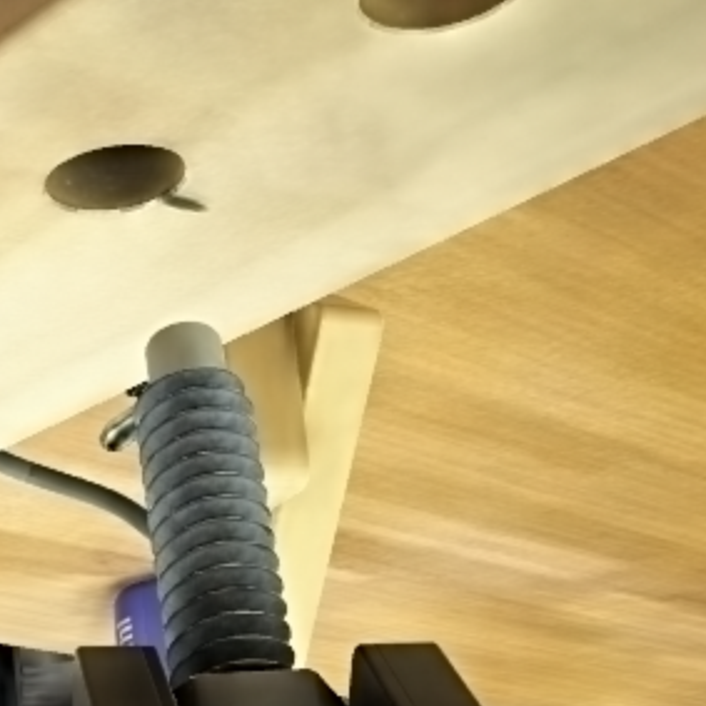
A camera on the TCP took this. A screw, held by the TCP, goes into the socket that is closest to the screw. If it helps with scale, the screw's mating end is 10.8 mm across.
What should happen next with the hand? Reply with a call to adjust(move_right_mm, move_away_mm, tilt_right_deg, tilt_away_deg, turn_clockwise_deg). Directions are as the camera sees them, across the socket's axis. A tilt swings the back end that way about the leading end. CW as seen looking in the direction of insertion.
adjust(-4.9, 8.4, -2, 16, 0)
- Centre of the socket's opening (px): (115, 180)
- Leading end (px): (182, 343)
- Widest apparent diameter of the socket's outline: 142 px
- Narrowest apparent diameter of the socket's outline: 65 px
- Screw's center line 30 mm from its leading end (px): (222, 610)
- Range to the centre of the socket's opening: 21.4 cm
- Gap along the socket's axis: 22.1 mm
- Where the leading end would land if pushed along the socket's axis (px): (159, 133)
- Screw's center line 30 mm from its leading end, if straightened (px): (214, 645)
